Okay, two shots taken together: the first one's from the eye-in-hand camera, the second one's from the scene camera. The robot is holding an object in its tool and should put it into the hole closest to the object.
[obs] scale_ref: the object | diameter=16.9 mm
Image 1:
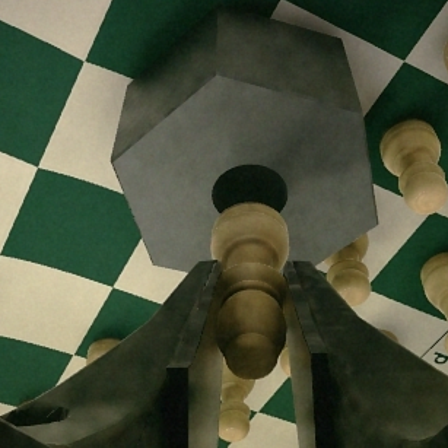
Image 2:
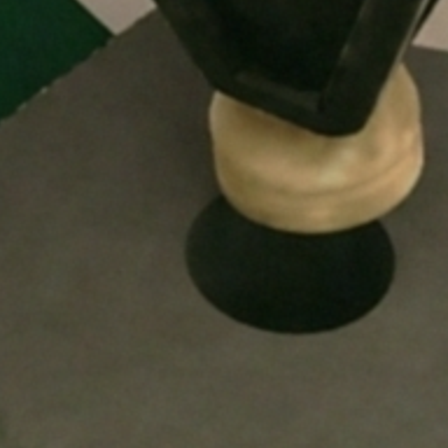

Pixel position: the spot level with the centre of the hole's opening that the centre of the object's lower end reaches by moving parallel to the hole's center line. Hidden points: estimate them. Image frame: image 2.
(306, 264)
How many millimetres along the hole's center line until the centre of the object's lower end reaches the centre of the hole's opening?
12.1 mm
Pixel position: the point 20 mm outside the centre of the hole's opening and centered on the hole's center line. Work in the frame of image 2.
(310, 86)
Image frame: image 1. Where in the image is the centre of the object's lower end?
(249, 234)
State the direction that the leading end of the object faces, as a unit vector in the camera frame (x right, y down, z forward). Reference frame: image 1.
[-0.01, -0.46, 0.89]
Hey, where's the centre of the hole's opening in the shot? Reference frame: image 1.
(249, 195)
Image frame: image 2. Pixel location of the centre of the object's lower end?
(319, 164)
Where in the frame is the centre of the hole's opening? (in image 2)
(290, 256)
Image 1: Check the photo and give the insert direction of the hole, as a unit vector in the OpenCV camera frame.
[-0.02, -0.60, 0.80]
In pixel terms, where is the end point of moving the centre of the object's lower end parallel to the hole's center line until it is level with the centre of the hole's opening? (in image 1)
(248, 201)
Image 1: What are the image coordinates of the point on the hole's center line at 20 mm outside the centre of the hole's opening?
(252, 252)
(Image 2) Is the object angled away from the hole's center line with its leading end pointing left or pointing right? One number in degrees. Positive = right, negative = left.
9.4
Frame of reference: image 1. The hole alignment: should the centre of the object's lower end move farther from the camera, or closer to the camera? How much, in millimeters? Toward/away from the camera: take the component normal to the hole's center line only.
closer, 1.7 mm
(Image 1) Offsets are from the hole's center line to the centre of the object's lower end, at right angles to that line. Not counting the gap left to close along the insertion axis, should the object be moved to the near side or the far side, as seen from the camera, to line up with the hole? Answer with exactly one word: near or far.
near
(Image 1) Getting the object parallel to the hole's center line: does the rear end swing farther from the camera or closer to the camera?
farther
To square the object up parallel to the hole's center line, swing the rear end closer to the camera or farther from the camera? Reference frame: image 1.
farther
